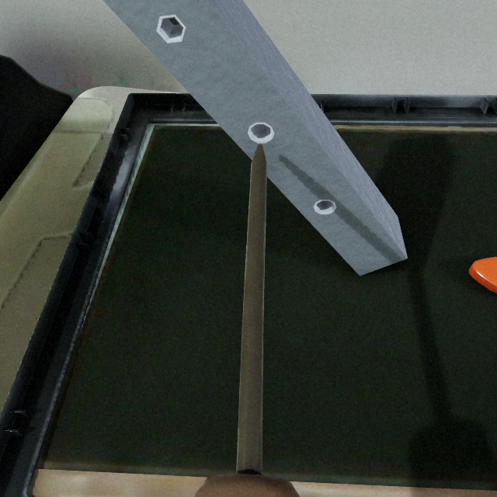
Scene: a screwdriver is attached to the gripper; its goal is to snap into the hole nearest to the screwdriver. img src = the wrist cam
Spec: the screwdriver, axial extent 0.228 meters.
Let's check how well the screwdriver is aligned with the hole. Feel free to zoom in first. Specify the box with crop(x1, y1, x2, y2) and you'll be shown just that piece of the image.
crop(200, 90, 300, 190)
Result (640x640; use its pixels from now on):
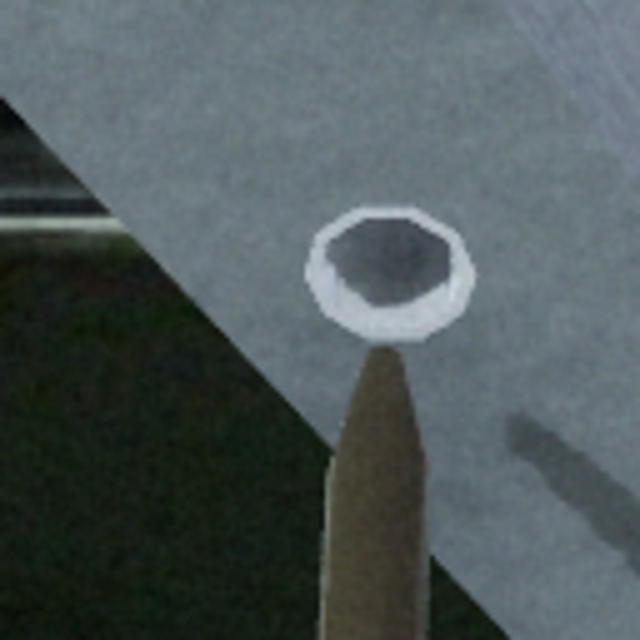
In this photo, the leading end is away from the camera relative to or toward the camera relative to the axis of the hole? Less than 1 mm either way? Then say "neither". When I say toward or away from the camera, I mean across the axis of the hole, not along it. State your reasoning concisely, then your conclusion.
Leading end at [382, 362], hole at [390, 274]
Gap along the axis ≈ 4.8 mm
Pushed straight in, it lands at [385, 310]
Its miss has a component of 36.3 px away from the camera
Scale that way ≈ 14.88 px/mm
Offset = 36.3 / 14.88 = 2.4 mm
Final answer: Away
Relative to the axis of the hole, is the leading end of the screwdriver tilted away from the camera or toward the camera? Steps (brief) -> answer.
If it were straight, the screwdriver would be seen about 37° from end-on
It's seen about 40° from end-on
Its rear end leans 40 - 37 = 3° away from the camera, so its leading end points toward the camera
Final answer: Toward
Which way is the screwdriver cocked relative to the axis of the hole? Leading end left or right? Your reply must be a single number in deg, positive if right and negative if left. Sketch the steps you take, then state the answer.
Leading end at [382, 362]
10 mm back along its center line: [378, 485]
If it were straight, that would be at [377, 478]
The difference has a component of 1.8 px right
At about 18.87 px/mm, that's 1.8 / 18.87 = 0.1 mm
Its rear end leans asin(0.1 / 10) = 1° that way, so its leading end points left
Final answer: -1
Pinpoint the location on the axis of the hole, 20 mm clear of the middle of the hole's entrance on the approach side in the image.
[378, 506]
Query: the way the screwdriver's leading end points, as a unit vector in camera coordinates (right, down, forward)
[0.04, -0.80, 0.60]
